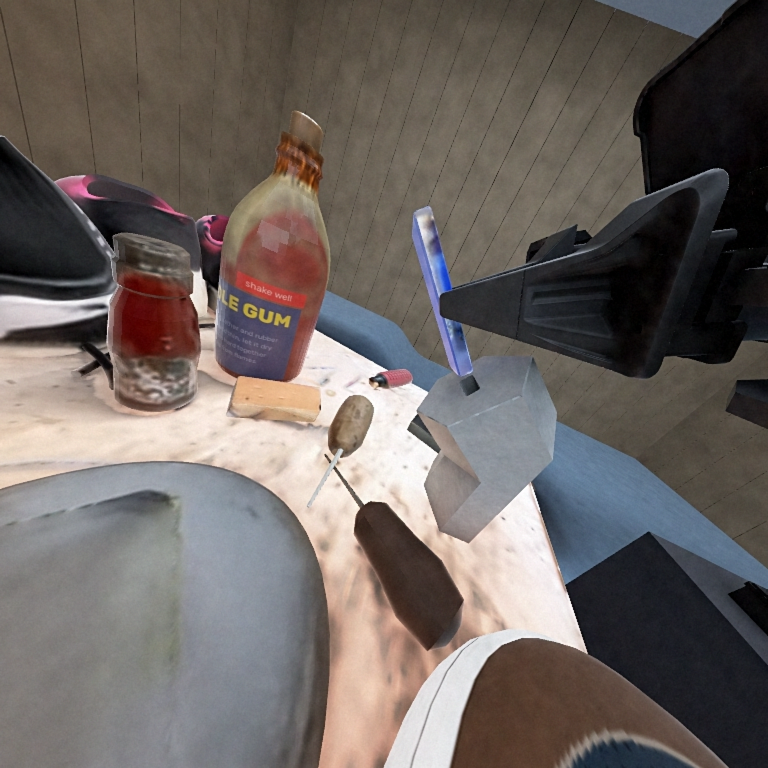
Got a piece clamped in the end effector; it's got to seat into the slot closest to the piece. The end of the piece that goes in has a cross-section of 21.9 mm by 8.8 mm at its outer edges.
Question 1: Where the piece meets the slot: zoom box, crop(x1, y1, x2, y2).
crop(310, 200, 570, 460)
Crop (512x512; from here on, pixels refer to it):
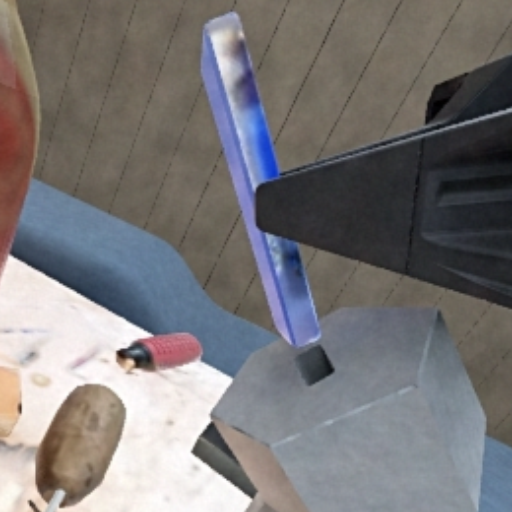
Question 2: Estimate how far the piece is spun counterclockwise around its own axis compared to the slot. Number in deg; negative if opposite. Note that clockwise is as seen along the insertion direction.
+8
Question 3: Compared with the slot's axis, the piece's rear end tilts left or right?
right
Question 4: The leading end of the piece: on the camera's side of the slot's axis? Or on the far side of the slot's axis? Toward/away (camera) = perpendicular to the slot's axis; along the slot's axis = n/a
far side
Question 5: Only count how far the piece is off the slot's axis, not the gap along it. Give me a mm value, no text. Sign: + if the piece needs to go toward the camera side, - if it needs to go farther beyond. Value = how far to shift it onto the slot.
4.5
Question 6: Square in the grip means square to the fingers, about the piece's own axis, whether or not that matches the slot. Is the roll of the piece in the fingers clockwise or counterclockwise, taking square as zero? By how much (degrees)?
counterclockwise, 10°
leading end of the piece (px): (298, 335)
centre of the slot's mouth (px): (312, 364)
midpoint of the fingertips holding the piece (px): (252, 208)
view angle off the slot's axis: 64°
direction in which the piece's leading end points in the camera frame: [0.36, 0.88, 0.32]
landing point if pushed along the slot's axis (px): (310, 358)
